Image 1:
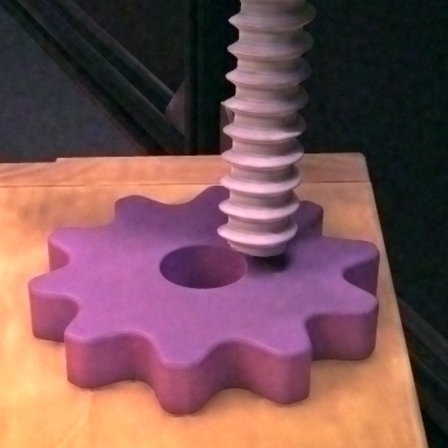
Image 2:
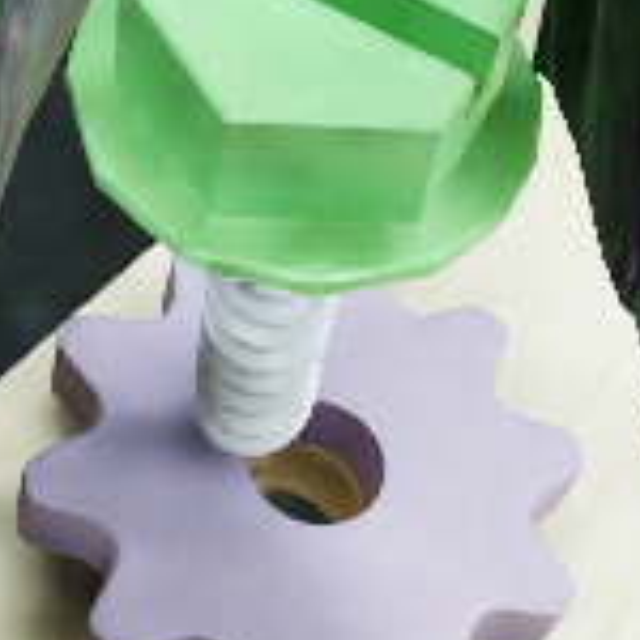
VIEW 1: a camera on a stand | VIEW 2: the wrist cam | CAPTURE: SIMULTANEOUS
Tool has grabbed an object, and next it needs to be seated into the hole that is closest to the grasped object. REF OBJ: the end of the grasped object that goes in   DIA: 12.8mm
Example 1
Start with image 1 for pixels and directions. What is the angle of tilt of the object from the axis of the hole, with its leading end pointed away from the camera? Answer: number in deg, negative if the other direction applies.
-6
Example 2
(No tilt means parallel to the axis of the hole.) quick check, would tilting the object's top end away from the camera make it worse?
yes
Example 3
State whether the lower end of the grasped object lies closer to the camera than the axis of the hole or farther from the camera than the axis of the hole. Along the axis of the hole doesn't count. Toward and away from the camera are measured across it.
farther
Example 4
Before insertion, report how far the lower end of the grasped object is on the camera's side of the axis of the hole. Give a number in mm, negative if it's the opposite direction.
-2
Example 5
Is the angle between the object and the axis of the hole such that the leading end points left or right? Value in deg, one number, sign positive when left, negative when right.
2
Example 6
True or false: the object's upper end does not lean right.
false
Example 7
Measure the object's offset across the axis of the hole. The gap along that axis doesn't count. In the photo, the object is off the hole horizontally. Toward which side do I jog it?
The left side
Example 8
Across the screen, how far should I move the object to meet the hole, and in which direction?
7 mm to the left
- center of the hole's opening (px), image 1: (203, 265)
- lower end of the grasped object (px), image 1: (253, 243)
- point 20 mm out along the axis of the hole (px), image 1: (203, 146)
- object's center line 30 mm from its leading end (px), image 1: (266, 48)
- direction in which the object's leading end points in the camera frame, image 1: [0.02, 0.88, 0.48]
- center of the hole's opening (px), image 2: (316, 460)
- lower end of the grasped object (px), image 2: (251, 406)
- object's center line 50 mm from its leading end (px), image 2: (311, 76)
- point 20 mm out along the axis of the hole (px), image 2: (366, 347)
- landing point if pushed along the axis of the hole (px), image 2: (245, 421)
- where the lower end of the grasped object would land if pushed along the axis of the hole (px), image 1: (252, 260)
